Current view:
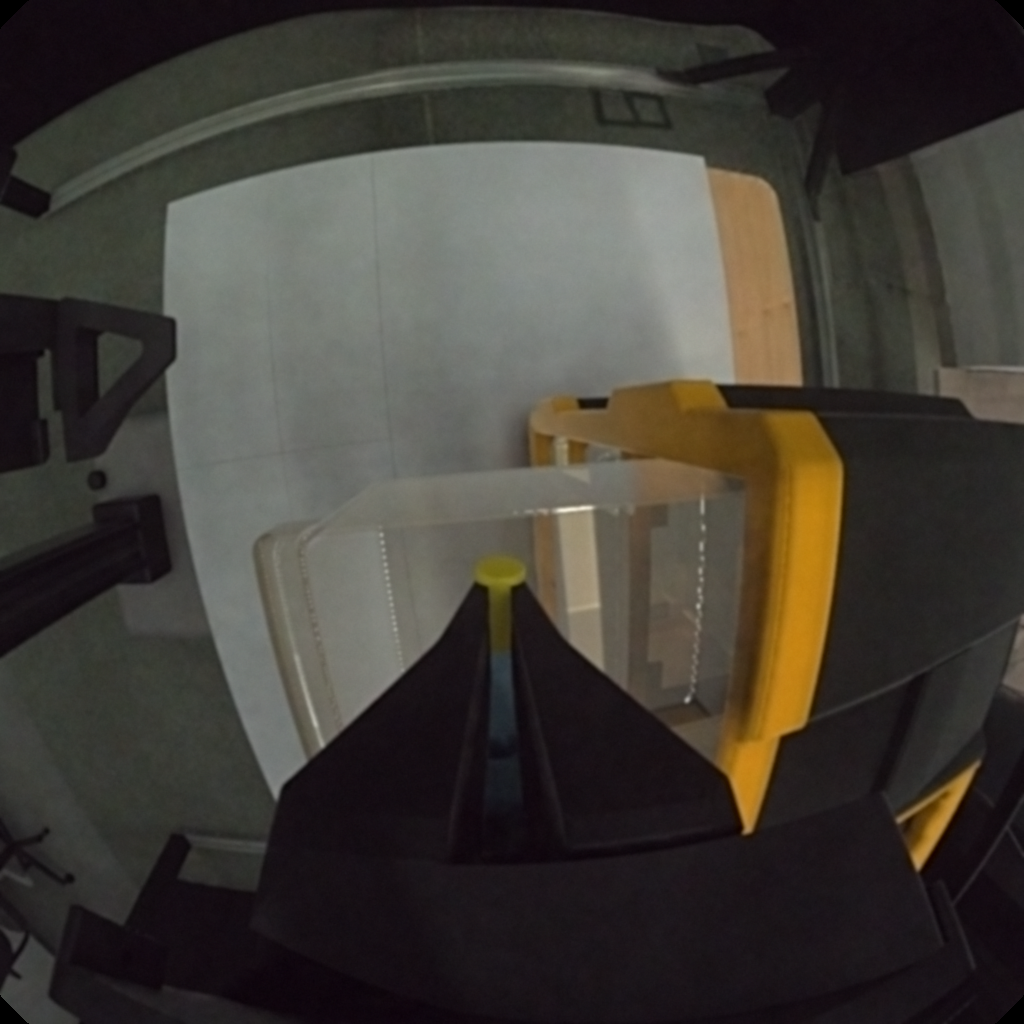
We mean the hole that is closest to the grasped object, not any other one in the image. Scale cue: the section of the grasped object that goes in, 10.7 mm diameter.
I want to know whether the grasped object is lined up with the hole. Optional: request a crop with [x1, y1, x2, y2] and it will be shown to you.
[350, 550, 630, 830]
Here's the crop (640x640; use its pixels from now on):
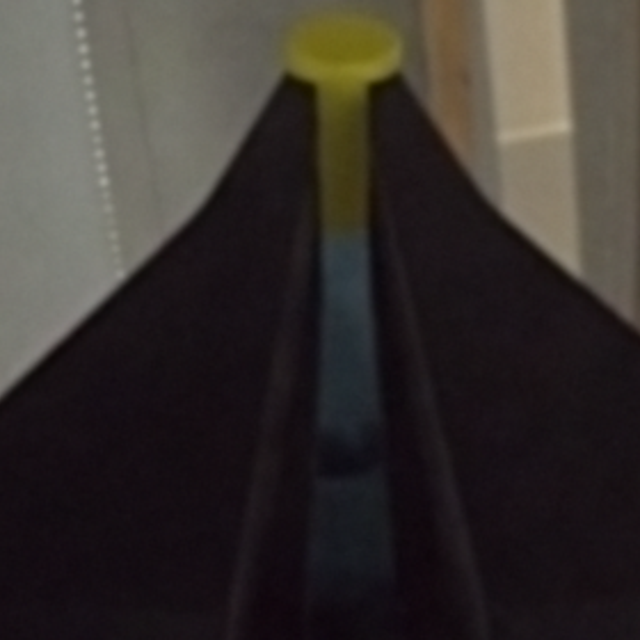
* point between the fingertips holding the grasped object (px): (342, 105)
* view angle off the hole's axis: 51°
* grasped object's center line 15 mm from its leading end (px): (340, 114)
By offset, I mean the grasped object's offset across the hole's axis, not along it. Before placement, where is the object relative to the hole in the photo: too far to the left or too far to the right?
It's too far to the right.
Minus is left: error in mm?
1.5 mm
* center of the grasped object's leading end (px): (337, 228)
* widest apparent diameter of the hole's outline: 104 px
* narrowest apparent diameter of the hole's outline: 64 px
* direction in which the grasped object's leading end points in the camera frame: [-0.03, 0.93, 0.37]
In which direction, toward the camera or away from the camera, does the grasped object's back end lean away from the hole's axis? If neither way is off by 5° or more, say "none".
toward
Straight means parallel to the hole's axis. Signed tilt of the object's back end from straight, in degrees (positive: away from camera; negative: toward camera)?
-10°
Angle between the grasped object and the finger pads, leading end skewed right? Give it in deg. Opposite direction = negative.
-2
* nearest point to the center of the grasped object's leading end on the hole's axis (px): (325, 267)
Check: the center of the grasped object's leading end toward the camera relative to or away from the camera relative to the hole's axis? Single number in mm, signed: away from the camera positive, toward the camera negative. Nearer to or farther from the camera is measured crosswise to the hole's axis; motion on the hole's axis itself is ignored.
+8.6
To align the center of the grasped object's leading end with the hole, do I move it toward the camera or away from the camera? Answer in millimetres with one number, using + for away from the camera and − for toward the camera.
-8.6
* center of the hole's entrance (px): (338, 446)
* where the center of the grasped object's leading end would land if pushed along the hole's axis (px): (348, 401)
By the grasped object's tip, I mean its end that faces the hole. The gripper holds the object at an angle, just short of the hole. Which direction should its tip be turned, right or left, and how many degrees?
Right, 4 degrees
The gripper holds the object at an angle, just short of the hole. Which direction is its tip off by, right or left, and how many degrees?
Left, 4 degrees
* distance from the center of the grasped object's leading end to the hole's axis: 8.8 mm
